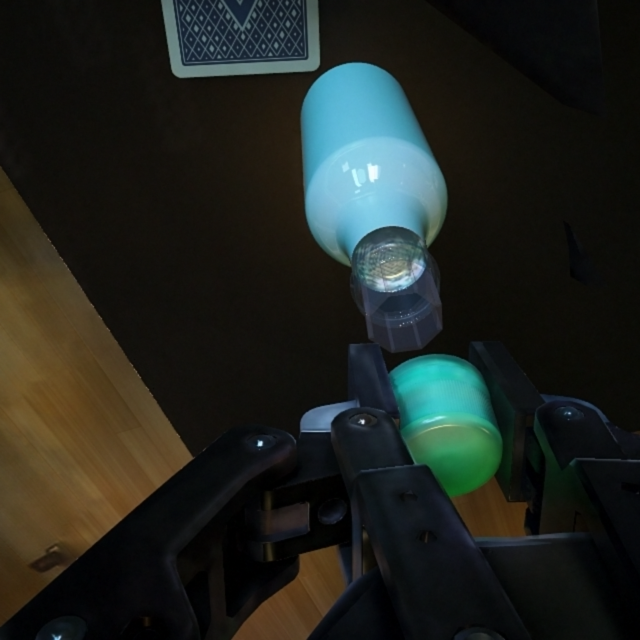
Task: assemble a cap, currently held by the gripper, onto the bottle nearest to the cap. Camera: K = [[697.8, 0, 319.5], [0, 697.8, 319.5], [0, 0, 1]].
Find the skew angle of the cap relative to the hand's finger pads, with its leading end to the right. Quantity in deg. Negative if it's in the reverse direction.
0.9

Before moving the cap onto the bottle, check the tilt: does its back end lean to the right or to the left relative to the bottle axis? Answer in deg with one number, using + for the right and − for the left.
-0.8

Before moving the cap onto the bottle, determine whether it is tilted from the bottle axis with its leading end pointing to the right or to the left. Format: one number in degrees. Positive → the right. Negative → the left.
0.8

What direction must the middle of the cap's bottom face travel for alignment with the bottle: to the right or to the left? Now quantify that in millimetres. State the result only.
2 mm left

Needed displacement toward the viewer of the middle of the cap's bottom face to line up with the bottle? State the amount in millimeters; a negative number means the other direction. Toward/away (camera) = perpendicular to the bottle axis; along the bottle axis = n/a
5

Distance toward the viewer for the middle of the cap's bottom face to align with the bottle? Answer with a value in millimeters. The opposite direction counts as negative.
5
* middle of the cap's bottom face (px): [431, 396]
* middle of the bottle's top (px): [404, 321]
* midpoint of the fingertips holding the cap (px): [422, 381]
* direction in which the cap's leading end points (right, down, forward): [-0.03, -0.57, 0.82]
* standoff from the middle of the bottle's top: 24 mm
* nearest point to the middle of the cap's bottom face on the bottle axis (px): [419, 382]
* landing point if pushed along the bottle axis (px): [415, 335]
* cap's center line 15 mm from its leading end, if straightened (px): [443, 443]
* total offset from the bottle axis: 6 mm
